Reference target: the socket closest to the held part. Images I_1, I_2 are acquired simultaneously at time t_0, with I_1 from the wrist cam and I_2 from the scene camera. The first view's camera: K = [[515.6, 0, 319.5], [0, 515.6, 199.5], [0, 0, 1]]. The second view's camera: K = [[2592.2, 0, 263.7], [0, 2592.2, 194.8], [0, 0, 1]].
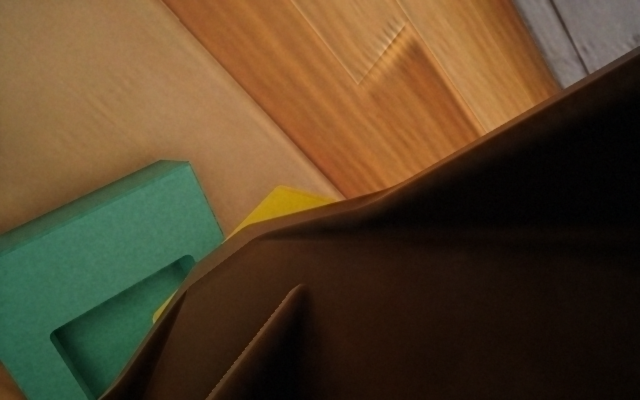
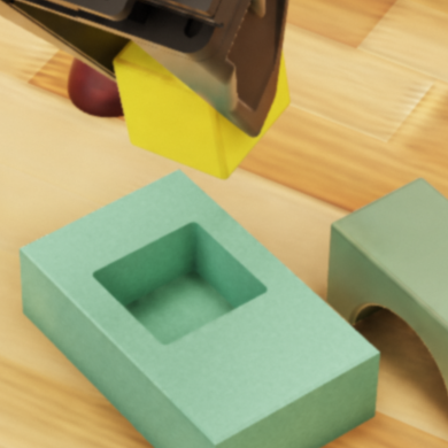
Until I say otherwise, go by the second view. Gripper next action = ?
Swing the held part's tail end 8 degrees right and 3 degrees away from the camera, pivoting on its leading end. Turn it 19 degrees clockwise, as seen from its tail end. Move the held part 7.3 mm left and 19.8 mm toward the camera. Then guide it straight in.
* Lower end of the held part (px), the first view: [273, 300]
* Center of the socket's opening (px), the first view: [156, 348]
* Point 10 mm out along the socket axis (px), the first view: [169, 364]
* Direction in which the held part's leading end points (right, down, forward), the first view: [-0.41, -0.12, 0.91]
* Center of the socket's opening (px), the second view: [179, 282]
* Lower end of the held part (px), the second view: [211, 124]
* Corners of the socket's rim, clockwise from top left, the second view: [90, 273], [194, 220], [269, 290], [164, 346]
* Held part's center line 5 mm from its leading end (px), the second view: [208, 110]
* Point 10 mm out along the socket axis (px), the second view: [179, 252]
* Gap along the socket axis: 34.1 mm
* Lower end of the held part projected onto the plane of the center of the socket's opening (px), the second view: [209, 226]
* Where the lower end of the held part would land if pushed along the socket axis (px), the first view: [204, 263]
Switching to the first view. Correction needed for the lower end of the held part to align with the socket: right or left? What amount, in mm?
Left, 11.5 mm
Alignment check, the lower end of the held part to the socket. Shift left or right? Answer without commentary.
Left
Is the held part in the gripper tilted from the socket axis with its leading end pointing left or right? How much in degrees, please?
Right, 8 degrees
